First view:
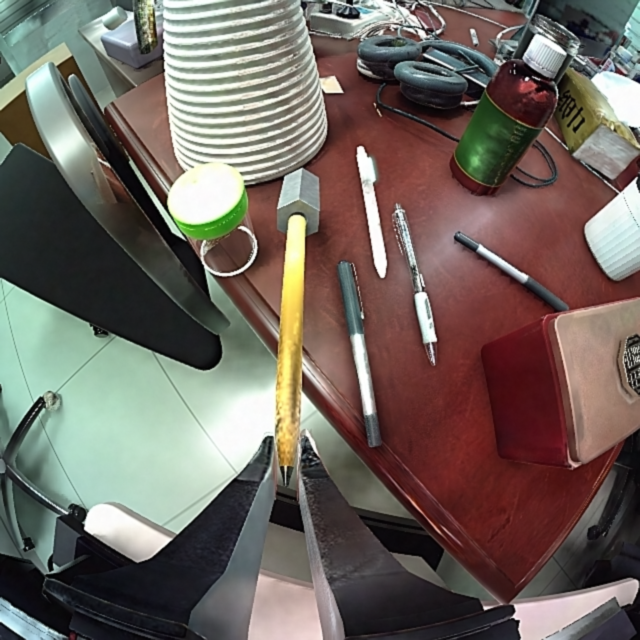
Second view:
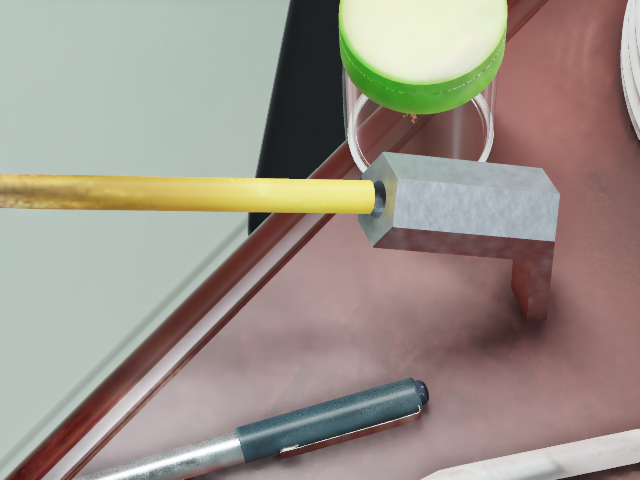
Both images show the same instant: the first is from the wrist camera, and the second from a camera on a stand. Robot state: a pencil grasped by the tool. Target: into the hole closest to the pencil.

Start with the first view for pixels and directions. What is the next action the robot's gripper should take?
Swing the pencil's tail end 8° nearer to the camera, pivoting on its leading end. Then guide it straight in.
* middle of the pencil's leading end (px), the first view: (297,221)
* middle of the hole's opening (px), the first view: (297,220)
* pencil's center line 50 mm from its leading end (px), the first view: (293,288)
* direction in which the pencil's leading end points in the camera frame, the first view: [-0.01, -0.81, 0.58]
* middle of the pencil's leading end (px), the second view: (369,197)
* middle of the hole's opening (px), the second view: (377,199)
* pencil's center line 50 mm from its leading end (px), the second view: (197,194)
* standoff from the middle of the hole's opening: 2.7 mm
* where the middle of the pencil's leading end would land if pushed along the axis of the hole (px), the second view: (377,197)
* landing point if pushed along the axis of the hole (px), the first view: (297,219)
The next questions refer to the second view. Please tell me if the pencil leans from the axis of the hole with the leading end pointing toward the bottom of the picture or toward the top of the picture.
up
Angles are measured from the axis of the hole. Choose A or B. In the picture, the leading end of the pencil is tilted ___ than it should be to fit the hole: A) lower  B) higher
B
